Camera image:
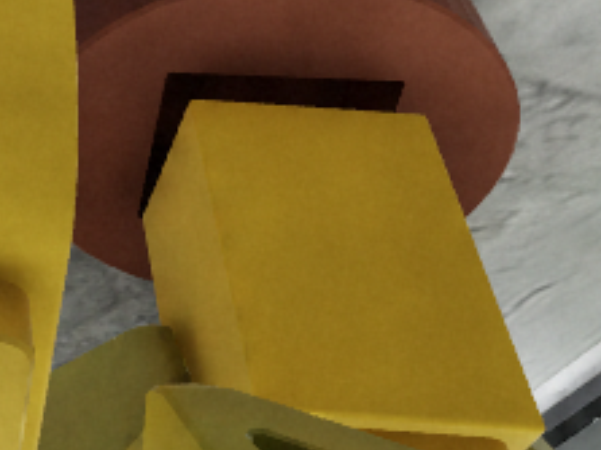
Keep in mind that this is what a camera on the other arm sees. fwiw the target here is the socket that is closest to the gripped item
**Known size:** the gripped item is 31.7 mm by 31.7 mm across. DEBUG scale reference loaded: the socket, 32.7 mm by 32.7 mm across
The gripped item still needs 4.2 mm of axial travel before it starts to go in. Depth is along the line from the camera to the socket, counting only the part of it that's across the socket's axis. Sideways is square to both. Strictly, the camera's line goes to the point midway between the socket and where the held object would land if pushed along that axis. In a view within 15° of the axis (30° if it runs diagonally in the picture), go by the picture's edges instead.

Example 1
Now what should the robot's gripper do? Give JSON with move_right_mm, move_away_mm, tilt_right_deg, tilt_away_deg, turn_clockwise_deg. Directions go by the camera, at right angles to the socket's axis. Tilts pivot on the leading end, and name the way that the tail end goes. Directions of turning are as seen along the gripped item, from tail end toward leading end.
{"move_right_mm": -0.9, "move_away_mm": 1.8, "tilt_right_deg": 2, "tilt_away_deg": -7, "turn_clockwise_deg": -3}
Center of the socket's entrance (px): (264, 153)
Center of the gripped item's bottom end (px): (276, 169)
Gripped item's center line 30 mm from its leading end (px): (336, 396)
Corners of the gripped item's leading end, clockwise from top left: (190, 98), (427, 114), (352, 232), (141, 218)
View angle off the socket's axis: 53°
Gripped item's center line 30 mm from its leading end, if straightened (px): (341, 381)
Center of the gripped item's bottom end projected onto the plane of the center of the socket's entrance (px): (268, 144)
